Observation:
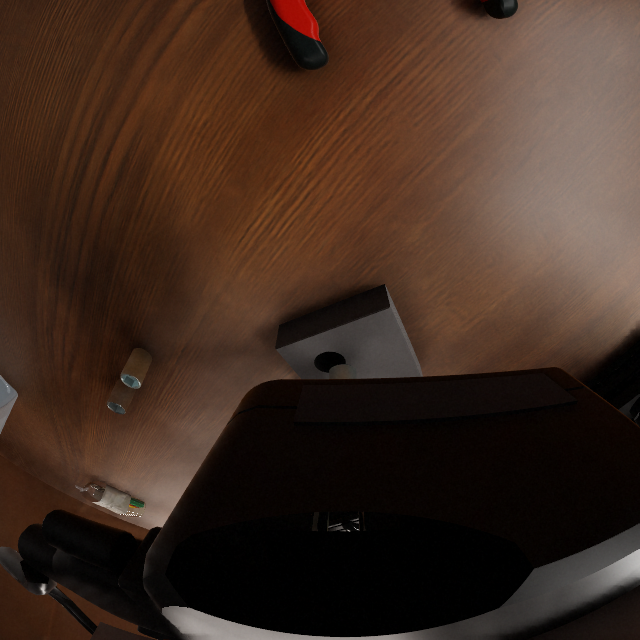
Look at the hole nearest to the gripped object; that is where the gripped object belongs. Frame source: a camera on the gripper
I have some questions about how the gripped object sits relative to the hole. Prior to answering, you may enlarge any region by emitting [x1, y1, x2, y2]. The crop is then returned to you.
[280, 300, 380, 400]
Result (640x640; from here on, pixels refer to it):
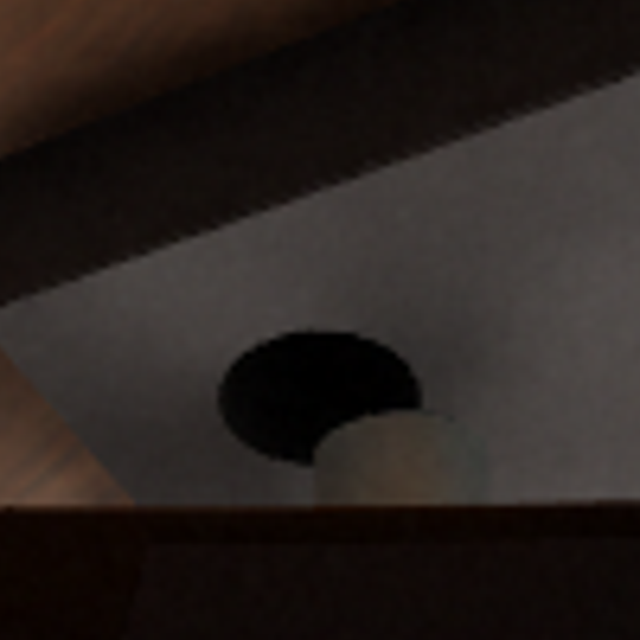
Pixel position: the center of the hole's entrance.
[319, 400]
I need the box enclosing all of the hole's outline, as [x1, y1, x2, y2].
[218, 330, 420, 465]
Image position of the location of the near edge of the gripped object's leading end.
[402, 406]
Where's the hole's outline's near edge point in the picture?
[317, 330]
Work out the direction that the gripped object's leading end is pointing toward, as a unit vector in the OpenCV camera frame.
[0.02, -0.78, 0.63]
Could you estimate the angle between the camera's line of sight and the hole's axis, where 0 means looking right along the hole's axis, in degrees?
48.0°
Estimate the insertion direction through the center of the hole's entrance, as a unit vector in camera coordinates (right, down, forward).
[0.02, -0.65, 0.76]
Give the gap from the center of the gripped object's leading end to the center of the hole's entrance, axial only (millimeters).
5.0 mm
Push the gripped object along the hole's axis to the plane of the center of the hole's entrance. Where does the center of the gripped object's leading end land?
[400, 398]
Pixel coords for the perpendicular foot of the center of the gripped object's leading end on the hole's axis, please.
[319, 452]
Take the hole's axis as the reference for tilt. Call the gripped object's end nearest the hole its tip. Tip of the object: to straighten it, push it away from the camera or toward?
Away
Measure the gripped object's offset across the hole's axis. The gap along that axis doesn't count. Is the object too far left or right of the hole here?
right
